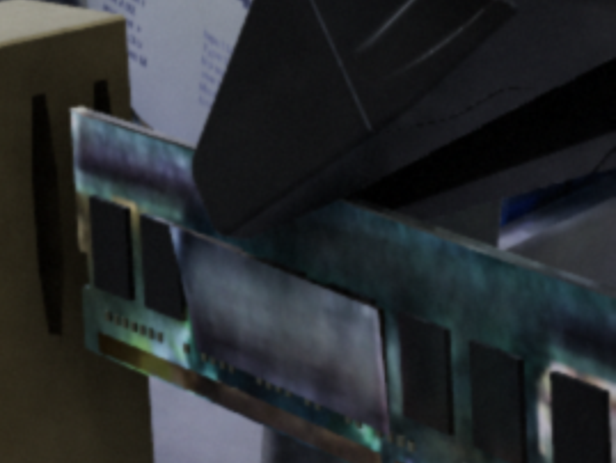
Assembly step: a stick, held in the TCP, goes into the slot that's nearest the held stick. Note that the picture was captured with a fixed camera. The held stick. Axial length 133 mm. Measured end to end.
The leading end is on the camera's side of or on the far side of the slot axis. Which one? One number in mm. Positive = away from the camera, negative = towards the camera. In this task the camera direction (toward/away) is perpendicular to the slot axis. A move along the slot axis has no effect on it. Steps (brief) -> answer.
Leading end at [82, 228], slot at [47, 217]
Gap along the axis ≈ 6.9 mm
Pushed straight in, it lands at [48, 220]
Its miss has a component of 1.6 px away from the camera
Scale that way ≈ 6.2 px/mm
Offset = 1.6 / 6.2 = 0.3 mm
So: 0.3

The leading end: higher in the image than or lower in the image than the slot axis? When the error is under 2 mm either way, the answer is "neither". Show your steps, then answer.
Leading end at [82, 228], slot at [47, 217]
Gap along the axis ≈ 6.9 mm
Pushed straight in, it lands at [48, 220]
Its miss has a component of 2.6 px down in the image
Scale that way ≈ 8.03 px/mm
Offset = 2.6 / 8.03 = 0.3 mm
So: neither

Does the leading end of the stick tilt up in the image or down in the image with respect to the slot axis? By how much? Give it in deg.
Up, 4 degrees

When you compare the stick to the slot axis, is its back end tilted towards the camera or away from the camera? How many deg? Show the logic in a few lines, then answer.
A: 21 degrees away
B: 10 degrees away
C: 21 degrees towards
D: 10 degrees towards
If it were straight, the stick would be seen about 40° from end-on
It's seen about 30° from end-on
Its back end leans 40 - 30 = 10° towards the camera, so its leading end points away from the camera
So: D

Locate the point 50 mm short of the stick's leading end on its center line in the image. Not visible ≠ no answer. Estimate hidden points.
[287, 308]

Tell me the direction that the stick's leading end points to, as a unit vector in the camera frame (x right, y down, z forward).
[-0.42, -0.20, 0.89]

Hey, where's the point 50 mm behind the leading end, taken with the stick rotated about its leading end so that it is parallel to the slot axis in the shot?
[357, 292]
